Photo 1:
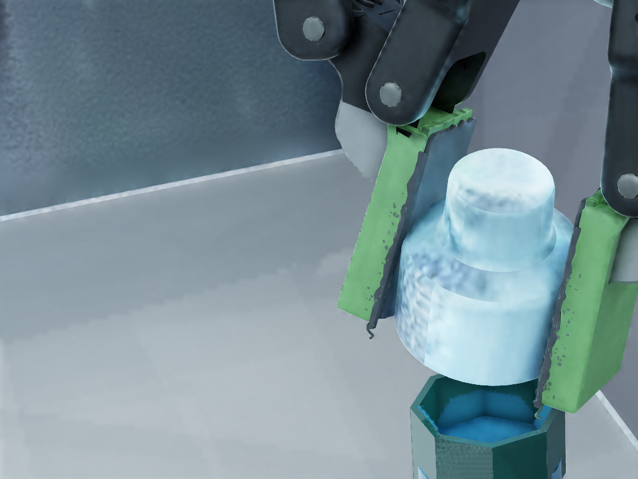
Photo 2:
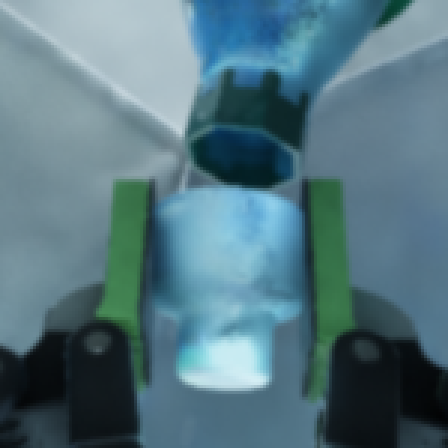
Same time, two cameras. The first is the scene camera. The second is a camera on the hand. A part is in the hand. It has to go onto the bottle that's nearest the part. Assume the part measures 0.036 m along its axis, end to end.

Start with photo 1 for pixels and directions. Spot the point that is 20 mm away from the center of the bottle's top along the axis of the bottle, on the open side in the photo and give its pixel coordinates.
[484, 314]
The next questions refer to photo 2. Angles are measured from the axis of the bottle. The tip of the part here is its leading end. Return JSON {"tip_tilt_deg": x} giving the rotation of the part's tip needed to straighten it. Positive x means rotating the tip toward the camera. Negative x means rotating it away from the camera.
{"tip_tilt_deg": -5}
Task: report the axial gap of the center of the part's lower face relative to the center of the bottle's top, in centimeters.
1.6
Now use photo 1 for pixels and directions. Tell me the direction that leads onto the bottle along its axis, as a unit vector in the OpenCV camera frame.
[0.06, 0.86, 0.50]
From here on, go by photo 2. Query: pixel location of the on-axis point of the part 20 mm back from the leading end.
[225, 304]
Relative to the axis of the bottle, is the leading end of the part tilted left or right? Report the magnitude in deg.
10° left
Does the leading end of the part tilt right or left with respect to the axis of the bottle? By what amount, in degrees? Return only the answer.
10° left
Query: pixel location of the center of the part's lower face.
[227, 216]
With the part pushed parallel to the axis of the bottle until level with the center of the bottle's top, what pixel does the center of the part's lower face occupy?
[240, 156]
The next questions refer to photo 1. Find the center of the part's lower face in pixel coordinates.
[486, 326]
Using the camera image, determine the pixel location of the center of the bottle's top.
[487, 403]
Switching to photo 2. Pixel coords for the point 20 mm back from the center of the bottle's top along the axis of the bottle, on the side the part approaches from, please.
[225, 234]
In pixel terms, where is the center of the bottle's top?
[241, 160]
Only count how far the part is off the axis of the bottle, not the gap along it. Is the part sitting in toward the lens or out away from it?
in
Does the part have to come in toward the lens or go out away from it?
out
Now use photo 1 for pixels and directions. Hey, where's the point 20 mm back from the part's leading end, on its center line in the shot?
[495, 244]
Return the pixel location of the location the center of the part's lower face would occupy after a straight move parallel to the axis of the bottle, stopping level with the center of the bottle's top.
[488, 398]
